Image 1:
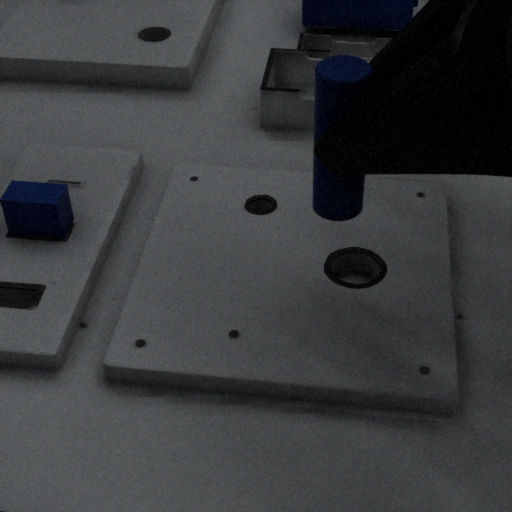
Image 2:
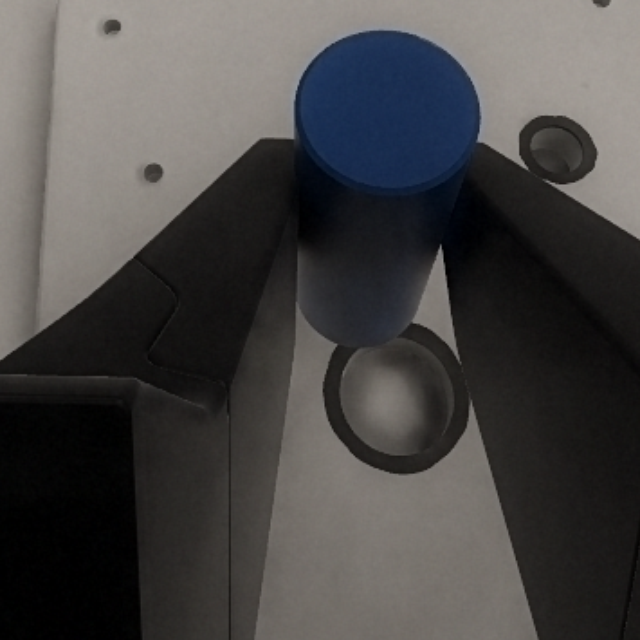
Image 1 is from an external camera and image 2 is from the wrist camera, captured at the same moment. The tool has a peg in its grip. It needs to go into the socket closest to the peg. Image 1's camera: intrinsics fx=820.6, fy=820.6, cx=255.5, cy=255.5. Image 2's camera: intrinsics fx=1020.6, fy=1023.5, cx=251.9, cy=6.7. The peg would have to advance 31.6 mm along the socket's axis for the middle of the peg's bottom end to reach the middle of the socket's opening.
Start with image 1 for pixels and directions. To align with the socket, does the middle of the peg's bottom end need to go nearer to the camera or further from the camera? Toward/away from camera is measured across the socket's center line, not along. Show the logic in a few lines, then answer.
Image 1: lower end at [337, 206], socket at [355, 267]
Image 2: lower end at [357, 284], socket at [396, 393]
Let g be the gap along the axis, d the offset away from image 1's camera, and s the offset to the right in image 1
s ≈ -7.5 mm
In image 1 it looks 19.0 mm out along the axis: 0.74 g + 0.67 d + 0.01 s = 19.0
In image 2 it looks -9.5 mm across the axis (right is positive): 0.88 d + 0.48 s = -9.5
Solving: g = 31.8 mm, d = -6.7 mm
Final answer: Further

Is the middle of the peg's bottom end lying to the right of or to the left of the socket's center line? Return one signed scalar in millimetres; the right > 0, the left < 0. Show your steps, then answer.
Lower end at [337, 206], socket at [355, 267]
Gap along the axis ≈ 31.6 mm
Pushed straight in, it lands at [332, 278]
Its miss has a component of 21.6 px to the left
Scale that way ≈ 2.87 px/mm
Offset = 21.6 / 2.87 = 7.5 mm
Final answer: -7.5

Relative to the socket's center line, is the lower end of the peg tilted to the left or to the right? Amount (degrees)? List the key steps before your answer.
Lower end at [337, 206]
30 mm back along its center line: [341, 126]
If it were straight, that would be at [342, 127]
The difference has a component of 1.7 px to the left
At about 3.37 px/mm, that's 1.7 / 3.37 = 0.5 mm
Its top leans asin(0.5 / 30) = 1° that way, so its lower end points to the right
Final answer: Right, 1 degree

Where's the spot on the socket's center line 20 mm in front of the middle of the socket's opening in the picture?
[359, 223]

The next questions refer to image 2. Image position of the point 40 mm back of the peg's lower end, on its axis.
[378, 152]

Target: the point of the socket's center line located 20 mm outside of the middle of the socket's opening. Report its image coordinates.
[408, 363]

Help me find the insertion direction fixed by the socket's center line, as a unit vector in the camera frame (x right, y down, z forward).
[0.04, 0.53, 0.85]

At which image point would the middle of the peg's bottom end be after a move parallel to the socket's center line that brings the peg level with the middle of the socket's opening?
[347, 345]
